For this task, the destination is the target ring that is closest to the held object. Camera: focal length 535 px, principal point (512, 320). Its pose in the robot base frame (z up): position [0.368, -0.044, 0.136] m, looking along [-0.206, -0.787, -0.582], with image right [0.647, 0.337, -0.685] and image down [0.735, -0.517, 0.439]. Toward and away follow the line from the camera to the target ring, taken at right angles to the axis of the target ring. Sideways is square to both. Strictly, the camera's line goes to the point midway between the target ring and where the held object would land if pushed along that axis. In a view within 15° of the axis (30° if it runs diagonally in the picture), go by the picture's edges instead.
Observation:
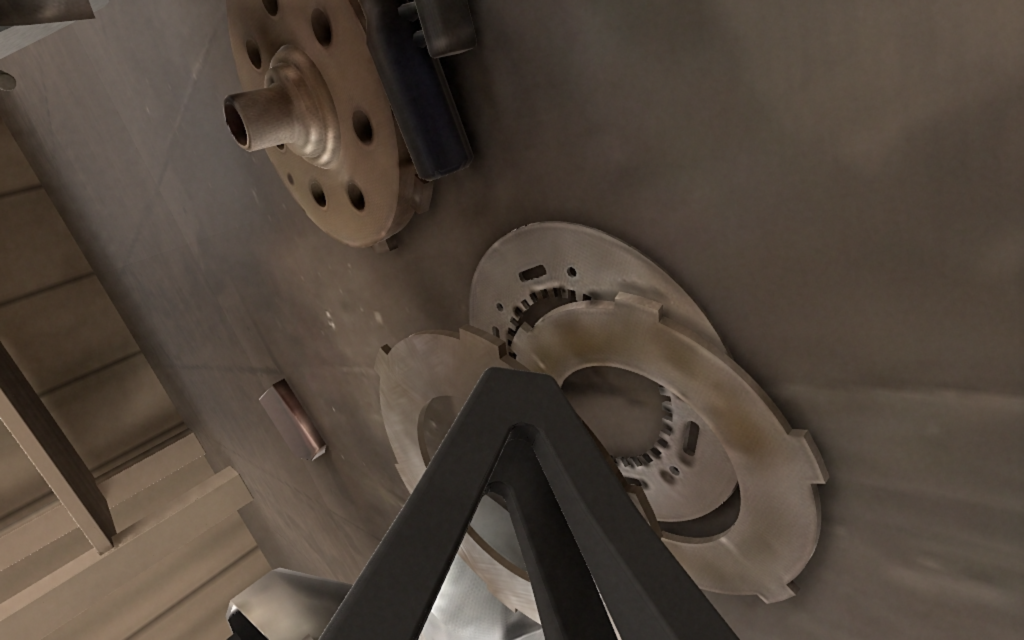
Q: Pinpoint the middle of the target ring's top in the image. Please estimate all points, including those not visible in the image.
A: (635, 457)
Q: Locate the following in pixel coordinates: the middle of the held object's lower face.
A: (497, 488)
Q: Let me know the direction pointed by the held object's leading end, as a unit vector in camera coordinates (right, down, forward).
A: [0.66, -0.42, 0.63]
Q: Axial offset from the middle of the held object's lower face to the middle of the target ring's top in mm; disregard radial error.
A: 35 mm
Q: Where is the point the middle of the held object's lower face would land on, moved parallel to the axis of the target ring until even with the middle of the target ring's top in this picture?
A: (575, 418)
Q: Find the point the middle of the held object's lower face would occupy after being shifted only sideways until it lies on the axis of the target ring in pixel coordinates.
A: (559, 538)
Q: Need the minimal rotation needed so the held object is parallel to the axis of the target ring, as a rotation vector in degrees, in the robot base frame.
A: [3, -1, 0]
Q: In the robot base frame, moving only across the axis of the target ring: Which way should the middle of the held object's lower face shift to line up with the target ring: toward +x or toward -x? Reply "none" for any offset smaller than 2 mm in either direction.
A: +x
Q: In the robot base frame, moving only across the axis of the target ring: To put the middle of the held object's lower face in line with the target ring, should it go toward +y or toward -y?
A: +y
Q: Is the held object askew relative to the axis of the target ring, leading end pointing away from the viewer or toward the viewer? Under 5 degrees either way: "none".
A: none
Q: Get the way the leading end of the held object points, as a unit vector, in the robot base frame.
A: [-0.01, -0.06, -1.00]
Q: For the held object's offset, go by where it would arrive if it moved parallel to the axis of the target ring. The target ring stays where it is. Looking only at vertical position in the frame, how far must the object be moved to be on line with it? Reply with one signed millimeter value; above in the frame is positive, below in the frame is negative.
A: -20 mm
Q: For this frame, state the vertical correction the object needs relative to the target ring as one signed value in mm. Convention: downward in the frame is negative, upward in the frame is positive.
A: -20 mm
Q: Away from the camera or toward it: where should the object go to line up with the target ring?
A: Toward it
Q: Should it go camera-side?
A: Yes.
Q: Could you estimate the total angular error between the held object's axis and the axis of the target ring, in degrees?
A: 3
